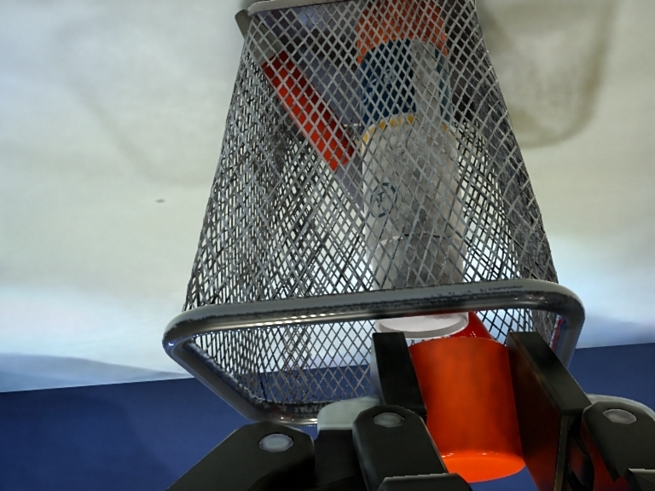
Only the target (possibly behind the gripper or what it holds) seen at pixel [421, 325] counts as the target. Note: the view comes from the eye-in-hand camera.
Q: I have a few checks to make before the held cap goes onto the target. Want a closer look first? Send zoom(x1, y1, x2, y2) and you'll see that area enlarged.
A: zoom(260, 151, 600, 491)
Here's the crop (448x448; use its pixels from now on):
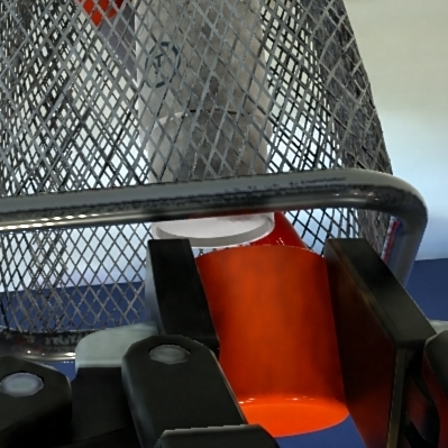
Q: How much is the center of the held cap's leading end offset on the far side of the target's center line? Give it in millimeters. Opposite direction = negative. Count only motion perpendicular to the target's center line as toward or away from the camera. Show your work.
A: Leading end at (250, 273), target at (212, 229)
Gap along the axis ≈ 13.2 mm
Pushed straight on, it lands at (243, 202)
Its miss has a component of 24.7 px nearer to the camera
Scale that way ≈ 1.85 px/mm
Offset = 24.7 / 1.85 = 13.4 mm
=> -13.4
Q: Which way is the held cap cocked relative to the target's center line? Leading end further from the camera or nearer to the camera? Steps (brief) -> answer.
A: Leading end at (250, 273)
20 mm back along its center line: (262, 389)
If it were straight, that would be at (260, 391)
The difference has a component of 1.5 px nearer to the camera
At about 1.13 px/mm, that's 1.5 / 1.13 = 1.3 mm
Its tail end leans asin(1.3 / 20) = 4° that way, so its leading end points further from the camera
=> further
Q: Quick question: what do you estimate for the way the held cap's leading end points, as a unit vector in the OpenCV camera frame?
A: [-0.02, -0.87, 0.49]
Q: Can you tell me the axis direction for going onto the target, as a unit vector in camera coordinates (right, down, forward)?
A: [-0.02, -0.90, 0.43]
